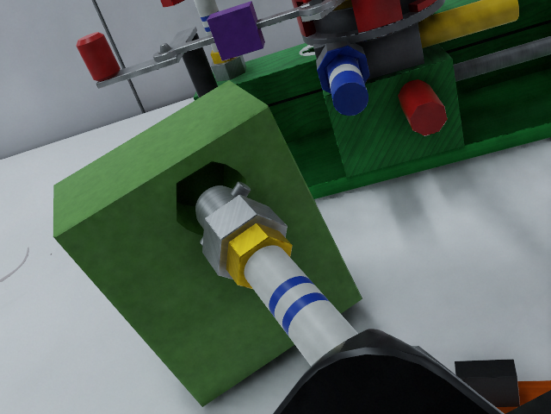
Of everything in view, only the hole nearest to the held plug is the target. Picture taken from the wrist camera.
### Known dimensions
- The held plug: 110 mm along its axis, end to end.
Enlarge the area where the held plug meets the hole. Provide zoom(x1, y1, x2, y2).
zoom(110, 120, 400, 410)
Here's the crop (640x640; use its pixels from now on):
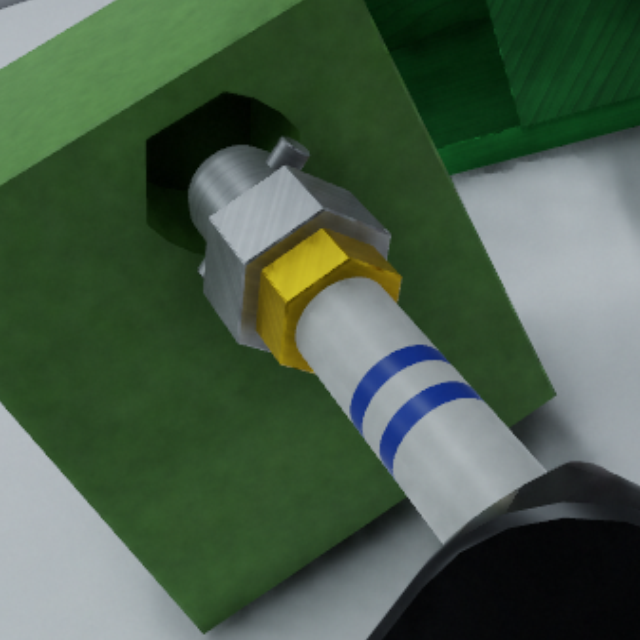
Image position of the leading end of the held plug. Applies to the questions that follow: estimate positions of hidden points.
[231, 185]
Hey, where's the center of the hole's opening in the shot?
[223, 177]
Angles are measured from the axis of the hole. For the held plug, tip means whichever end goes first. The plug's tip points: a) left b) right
a
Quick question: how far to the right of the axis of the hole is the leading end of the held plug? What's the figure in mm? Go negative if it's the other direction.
0.3
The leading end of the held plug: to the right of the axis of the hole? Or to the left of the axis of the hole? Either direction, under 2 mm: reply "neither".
neither
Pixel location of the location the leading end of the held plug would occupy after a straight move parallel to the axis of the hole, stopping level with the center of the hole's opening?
[226, 177]
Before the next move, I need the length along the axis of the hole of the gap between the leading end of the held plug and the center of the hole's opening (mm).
3.2 mm
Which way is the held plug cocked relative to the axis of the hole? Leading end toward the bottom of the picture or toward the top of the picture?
Up
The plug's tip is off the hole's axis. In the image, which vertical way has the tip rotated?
Up
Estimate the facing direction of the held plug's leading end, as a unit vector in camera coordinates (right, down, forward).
[-0.49, -0.50, 0.72]
